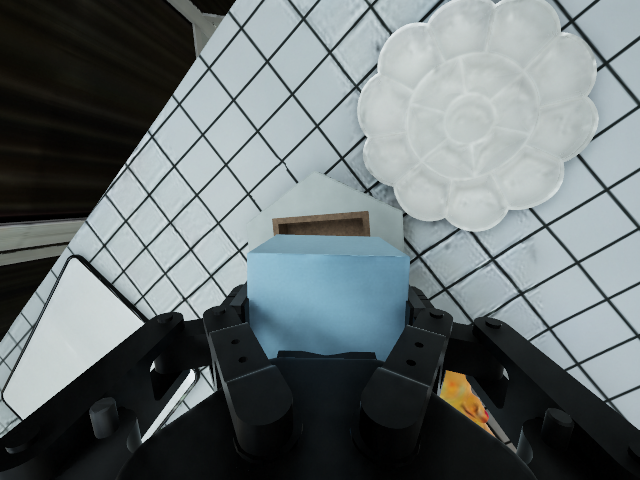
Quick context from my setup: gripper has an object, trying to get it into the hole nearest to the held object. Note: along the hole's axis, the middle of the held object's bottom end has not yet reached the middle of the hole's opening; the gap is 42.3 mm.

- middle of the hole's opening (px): (322, 263)
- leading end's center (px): (326, 285)
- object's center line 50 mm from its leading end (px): (326, 313)
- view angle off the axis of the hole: 19 degrees
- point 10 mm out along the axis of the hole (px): (319, 266)
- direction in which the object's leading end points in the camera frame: [0.02, -0.13, 0.99]
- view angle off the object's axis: 17 degrees
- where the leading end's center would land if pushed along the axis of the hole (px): (337, 270)
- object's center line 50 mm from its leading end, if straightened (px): (307, 313)
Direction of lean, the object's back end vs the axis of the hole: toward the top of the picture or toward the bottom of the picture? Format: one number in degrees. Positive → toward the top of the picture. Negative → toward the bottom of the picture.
1
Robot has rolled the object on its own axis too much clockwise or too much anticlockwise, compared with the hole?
clockwise
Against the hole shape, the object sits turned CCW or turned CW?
CW
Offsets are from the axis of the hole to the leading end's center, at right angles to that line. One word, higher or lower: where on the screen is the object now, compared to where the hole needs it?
lower
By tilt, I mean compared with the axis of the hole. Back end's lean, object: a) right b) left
a
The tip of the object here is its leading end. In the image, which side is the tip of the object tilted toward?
Left
